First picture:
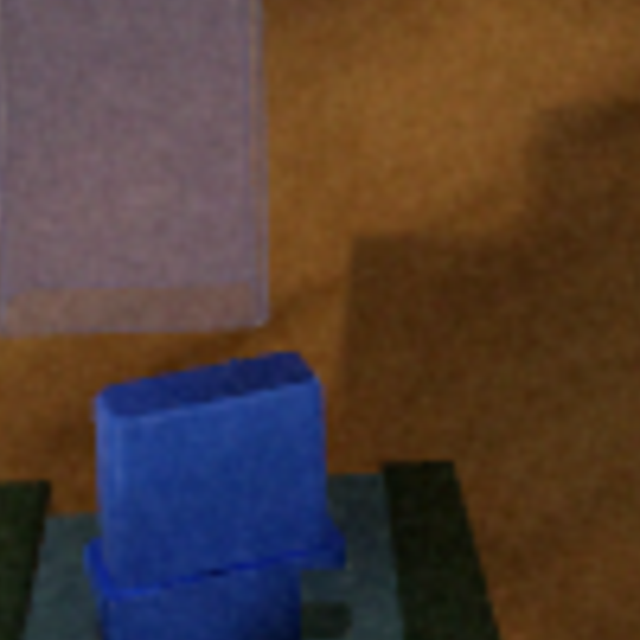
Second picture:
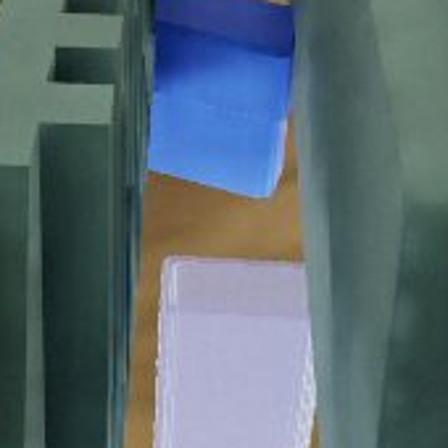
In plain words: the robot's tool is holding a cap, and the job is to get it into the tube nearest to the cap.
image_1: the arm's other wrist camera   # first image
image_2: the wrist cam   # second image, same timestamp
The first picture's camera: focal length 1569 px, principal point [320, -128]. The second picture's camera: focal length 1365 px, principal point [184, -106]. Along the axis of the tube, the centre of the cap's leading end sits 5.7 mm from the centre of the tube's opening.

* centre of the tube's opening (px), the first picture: [131, 305]
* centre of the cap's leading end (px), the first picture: [208, 383]
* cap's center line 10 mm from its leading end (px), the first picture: [217, 600]
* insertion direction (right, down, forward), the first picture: [-0.02, -0.99, -0.16]
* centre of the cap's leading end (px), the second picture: [208, 167]
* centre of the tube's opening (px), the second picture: [244, 287]
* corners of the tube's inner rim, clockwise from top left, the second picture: [171, 260], [316, 268], [319, 314], [168, 306]
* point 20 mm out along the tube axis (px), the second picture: [264, 43]
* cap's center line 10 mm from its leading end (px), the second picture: [213, 46]
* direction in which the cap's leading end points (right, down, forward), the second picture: [-0.03, 0.84, 0.54]
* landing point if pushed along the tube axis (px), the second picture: [204, 229]
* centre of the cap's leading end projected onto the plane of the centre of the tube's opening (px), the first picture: [204, 254]
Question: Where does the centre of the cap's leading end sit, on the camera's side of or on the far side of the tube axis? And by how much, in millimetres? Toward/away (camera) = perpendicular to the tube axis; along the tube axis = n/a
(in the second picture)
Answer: 4.6 mm to the far side
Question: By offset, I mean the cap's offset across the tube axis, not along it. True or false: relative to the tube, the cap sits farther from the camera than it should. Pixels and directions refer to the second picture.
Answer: True
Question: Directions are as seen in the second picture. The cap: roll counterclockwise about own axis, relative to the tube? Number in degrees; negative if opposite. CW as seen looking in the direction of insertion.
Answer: -17
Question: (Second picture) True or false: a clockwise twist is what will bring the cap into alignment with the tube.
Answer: False
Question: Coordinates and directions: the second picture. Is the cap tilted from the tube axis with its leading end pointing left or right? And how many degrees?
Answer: 1 deg right
